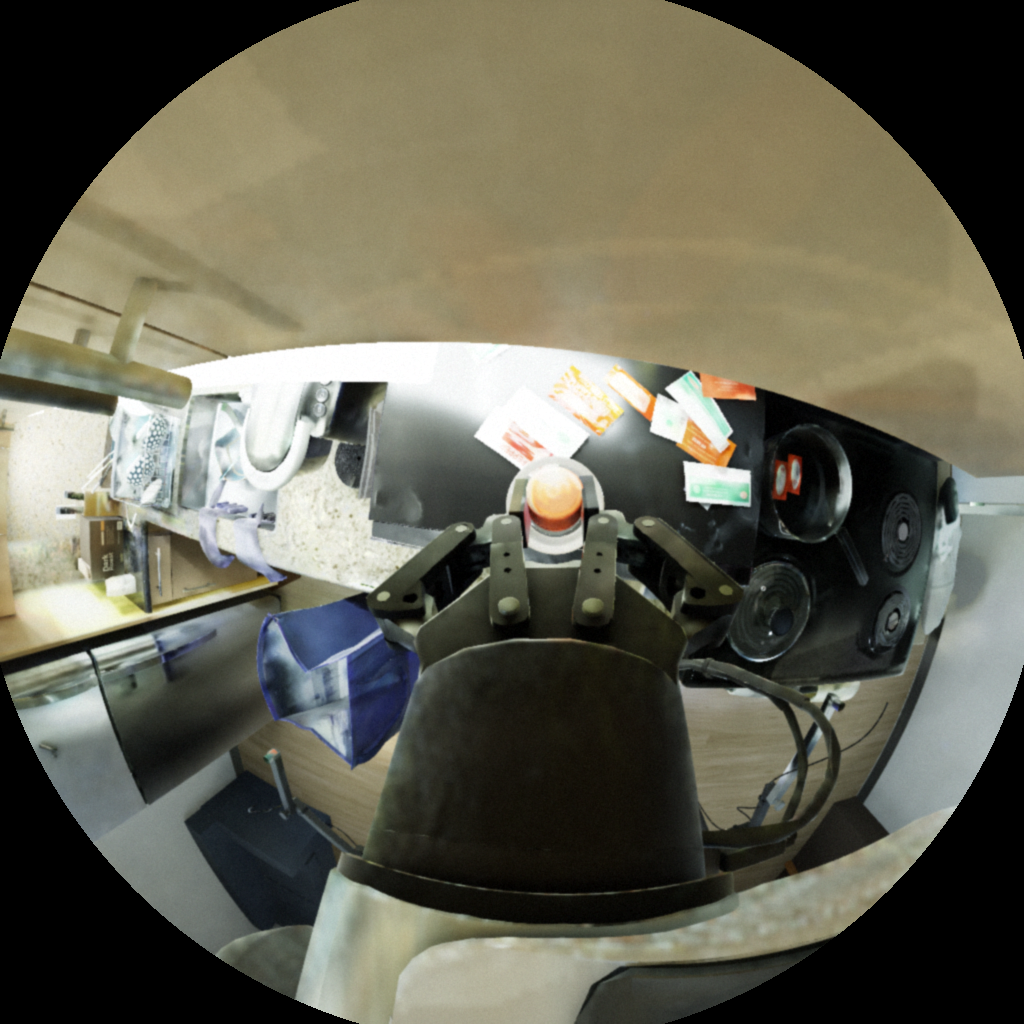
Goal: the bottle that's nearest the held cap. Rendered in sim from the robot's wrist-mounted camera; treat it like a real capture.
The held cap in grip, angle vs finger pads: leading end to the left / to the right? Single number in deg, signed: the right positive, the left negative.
-1.1

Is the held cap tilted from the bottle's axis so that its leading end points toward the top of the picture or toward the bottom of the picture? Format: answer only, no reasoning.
Down

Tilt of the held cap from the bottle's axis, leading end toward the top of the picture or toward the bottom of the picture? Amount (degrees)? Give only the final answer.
23.0 deg down

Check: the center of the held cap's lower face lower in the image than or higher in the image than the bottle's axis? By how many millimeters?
0.6 mm higher

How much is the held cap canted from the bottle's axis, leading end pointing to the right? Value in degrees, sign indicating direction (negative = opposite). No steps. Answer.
+0.5

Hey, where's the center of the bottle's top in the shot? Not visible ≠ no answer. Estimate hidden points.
[554, 506]

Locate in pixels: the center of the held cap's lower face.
[555, 505]

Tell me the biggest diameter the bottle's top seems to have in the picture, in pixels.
58

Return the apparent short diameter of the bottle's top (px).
57

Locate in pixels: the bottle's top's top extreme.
[554, 476]

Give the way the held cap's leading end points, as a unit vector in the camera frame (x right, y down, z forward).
[0.13, 0.37, 0.92]

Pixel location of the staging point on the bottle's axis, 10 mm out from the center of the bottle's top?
[554, 506]

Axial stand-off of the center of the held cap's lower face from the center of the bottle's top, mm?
Unclear from nearly end-on: roughly 0 to 20 mm. A look from the side would settle it.

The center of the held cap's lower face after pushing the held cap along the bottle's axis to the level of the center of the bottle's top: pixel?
[555, 504]

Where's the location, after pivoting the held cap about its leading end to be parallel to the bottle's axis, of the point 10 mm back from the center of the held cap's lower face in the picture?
[555, 505]

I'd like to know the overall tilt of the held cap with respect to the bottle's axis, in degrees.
23.1
